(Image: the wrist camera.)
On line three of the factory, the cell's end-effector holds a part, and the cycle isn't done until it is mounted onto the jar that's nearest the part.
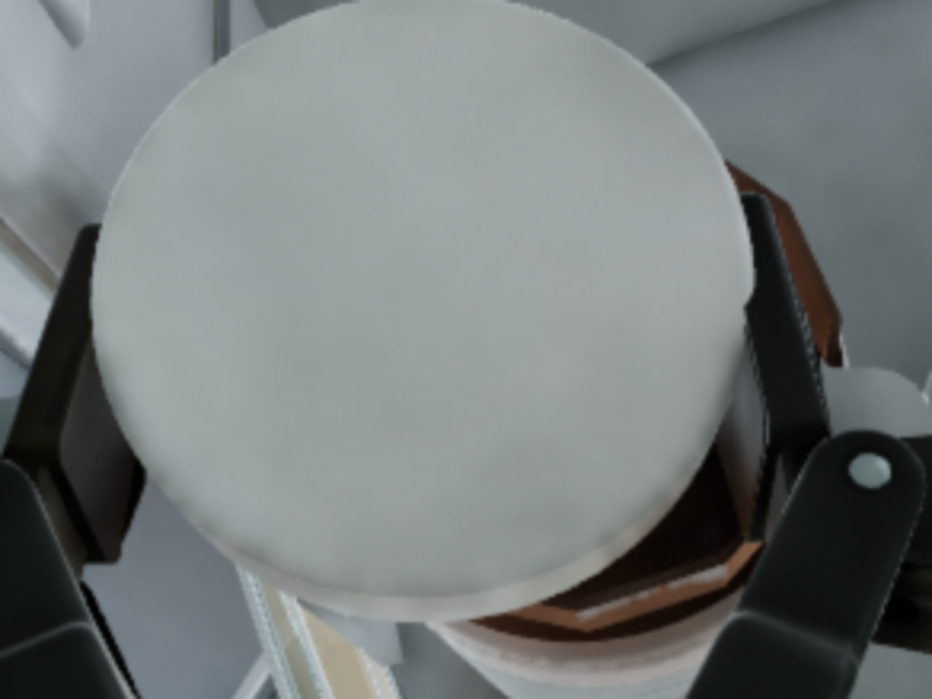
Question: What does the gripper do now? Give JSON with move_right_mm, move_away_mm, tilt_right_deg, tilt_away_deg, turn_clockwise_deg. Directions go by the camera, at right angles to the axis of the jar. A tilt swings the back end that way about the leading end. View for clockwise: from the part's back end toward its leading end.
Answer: {"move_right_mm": 15.3, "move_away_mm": -6.2, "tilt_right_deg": -8, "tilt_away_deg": 5, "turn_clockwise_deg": 0}
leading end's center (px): [425, 314]
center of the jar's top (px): [571, 342]
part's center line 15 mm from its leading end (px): [417, 258]
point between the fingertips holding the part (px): [422, 220]
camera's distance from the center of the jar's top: 15.1 cm
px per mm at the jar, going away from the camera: 7.4
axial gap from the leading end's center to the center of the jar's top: 9.0 mm
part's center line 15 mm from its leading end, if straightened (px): [396, 255]
